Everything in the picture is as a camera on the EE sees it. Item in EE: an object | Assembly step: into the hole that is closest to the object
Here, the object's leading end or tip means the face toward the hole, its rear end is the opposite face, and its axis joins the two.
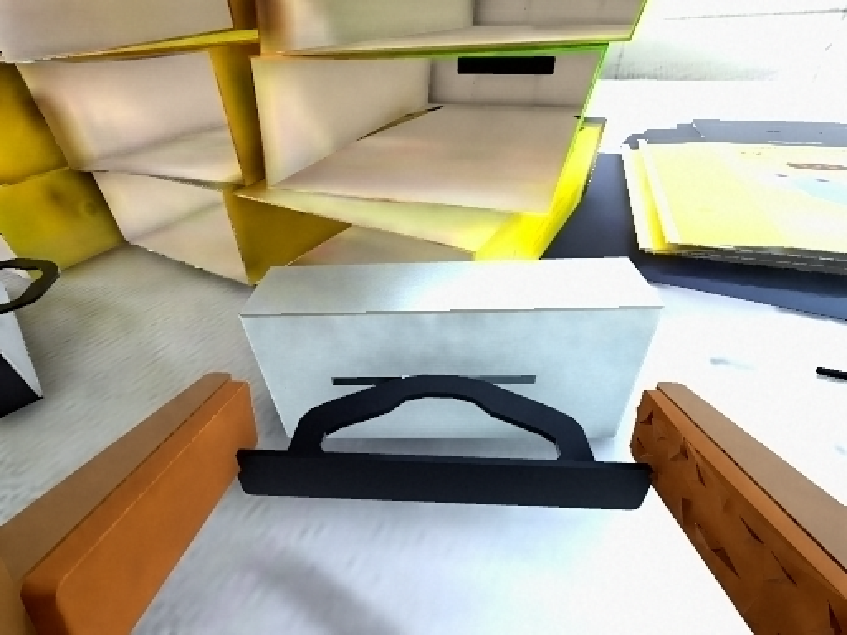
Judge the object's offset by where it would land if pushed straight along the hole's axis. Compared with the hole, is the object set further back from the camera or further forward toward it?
Further forward
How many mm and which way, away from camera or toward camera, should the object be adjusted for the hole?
14.1 mm away from the camera.
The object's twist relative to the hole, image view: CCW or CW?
CW
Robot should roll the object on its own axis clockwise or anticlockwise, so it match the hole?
anticlockwise
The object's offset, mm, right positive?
1.8 mm
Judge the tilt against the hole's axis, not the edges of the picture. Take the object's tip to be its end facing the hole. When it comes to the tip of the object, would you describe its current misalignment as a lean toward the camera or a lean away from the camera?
Away
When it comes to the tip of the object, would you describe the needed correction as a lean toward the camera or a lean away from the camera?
Toward
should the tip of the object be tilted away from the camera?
no
